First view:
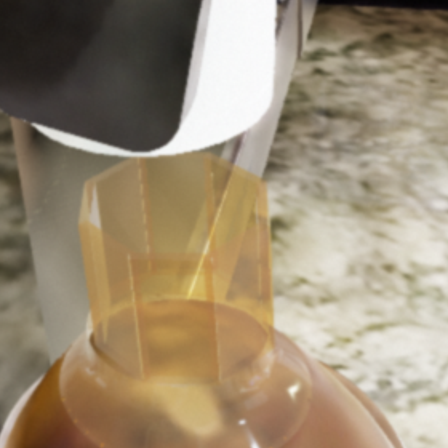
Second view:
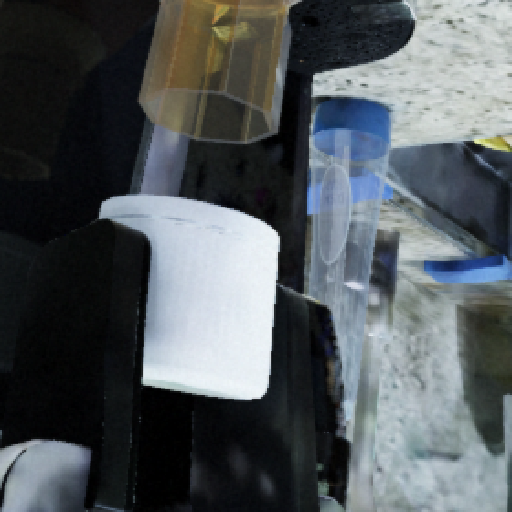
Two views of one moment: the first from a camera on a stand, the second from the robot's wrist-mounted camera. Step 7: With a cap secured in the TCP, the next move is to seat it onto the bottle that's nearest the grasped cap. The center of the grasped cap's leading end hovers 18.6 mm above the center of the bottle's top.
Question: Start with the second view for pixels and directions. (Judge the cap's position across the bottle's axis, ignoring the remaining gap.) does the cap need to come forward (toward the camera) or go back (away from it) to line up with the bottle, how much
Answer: forward, 2.7 mm
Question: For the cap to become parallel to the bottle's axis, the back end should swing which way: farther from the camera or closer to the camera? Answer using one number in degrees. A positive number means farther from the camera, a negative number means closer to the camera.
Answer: 1
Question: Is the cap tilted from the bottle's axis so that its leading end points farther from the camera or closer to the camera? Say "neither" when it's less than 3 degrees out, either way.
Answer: neither
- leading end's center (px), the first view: (141, 91)
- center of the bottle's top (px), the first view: (171, 202)
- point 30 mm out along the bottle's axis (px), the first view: (153, 5)
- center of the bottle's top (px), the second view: (208, 117)
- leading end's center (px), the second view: (189, 223)
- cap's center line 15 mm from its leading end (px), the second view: (172, 314)
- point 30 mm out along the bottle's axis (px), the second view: (176, 289)
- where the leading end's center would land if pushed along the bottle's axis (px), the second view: (207, 123)
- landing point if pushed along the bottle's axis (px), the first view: (153, 208)
